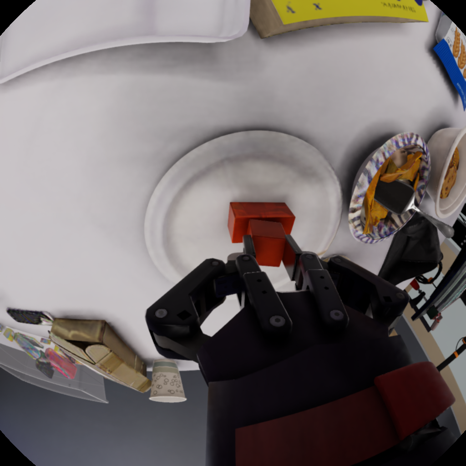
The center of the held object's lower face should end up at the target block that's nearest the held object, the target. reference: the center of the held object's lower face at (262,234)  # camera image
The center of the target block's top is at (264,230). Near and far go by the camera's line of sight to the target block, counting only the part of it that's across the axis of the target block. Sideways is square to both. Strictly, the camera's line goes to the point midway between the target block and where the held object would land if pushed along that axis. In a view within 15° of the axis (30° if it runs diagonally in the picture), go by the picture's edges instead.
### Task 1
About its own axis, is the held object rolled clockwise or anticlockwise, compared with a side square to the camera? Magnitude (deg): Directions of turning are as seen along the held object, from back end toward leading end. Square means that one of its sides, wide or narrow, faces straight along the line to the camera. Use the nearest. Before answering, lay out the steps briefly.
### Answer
Across its leading end, its midline runs from (246,232) to (277,236)
Square to the camera, that would run from (247,238) to (277,230)
So it's rolled about 23° clockwise
=> clockwise, 23 degrees

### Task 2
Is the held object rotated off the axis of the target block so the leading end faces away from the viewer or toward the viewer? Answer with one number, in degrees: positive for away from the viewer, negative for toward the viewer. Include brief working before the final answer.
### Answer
If it were straight, the held object would be seen about 43° from end-on
It's seen about 32° from end-on
Its back end leans 43 - 32 = 11° toward the viewer, so its leading end points away from the viewer
=> 11

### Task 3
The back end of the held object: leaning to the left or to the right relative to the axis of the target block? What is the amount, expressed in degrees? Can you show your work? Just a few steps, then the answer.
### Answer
Leading end at (262,234)
20 mm back along its center line: (265,247)
If it were straight, that would be at (269,249)
The difference has a component of 2.4 px to the left
At about 1.2 px/mm, that's 2.4 / 1.2 = 2.0 mm
Its back end leans asin(2.0 / 20) = 6° that way, so its leading end points to the right
=> left, 6 degrees

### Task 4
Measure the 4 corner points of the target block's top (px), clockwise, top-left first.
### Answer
(234,217), (296,216), (288,240), (231,243)

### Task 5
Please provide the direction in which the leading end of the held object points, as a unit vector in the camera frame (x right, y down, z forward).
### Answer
[-0.01, -0.51, 0.86]

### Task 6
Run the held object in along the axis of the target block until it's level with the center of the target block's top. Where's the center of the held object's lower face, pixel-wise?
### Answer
(260,231)
